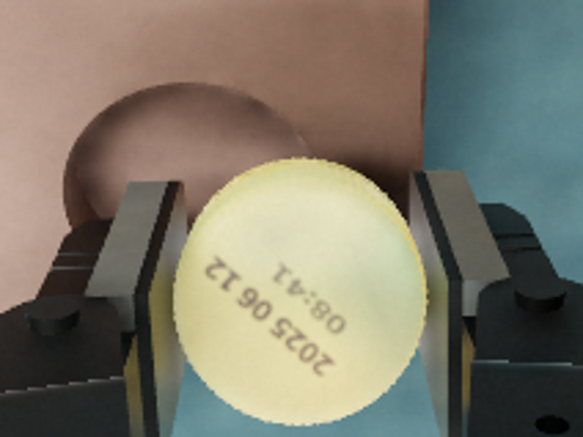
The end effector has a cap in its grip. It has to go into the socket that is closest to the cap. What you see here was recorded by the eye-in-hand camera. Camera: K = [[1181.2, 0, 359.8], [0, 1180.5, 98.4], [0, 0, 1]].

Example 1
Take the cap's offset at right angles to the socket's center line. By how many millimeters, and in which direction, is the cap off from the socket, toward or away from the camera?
5.1 mm away from the camera
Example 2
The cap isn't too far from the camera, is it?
Yes, it is.
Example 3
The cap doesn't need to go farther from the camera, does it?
No, it doesn't.
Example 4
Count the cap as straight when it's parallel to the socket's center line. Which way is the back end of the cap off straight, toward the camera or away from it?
Toward the camera, by 24°.
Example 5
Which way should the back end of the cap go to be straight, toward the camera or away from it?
Away from the camera, by 24°.
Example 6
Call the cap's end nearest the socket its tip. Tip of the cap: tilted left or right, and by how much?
Right by 2°
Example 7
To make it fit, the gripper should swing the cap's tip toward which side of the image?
Left
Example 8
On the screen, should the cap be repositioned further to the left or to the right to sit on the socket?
It should be repositioned further to the left.
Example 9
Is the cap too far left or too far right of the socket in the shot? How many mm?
Right, 14.8 mm
